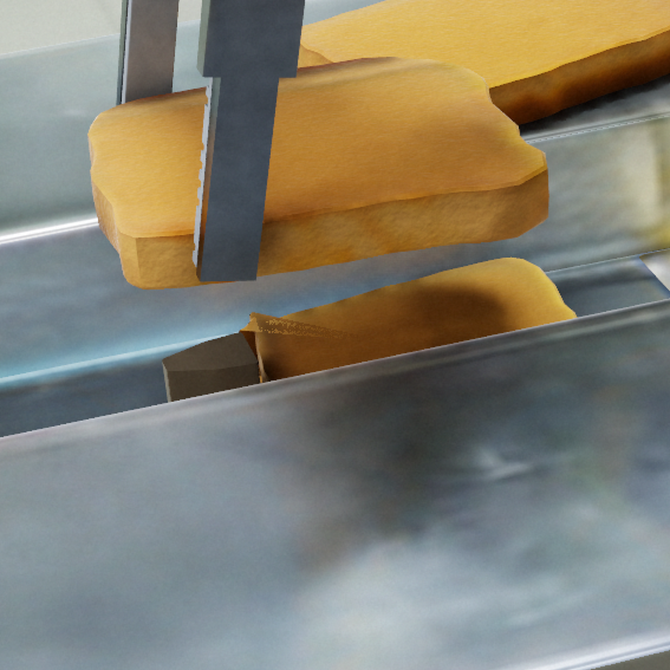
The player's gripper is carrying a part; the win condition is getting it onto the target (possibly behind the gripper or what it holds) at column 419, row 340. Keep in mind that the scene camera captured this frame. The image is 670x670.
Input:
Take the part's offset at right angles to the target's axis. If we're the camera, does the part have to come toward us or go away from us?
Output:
away from us
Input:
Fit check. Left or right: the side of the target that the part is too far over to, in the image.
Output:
Left
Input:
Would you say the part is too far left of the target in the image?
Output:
Yes
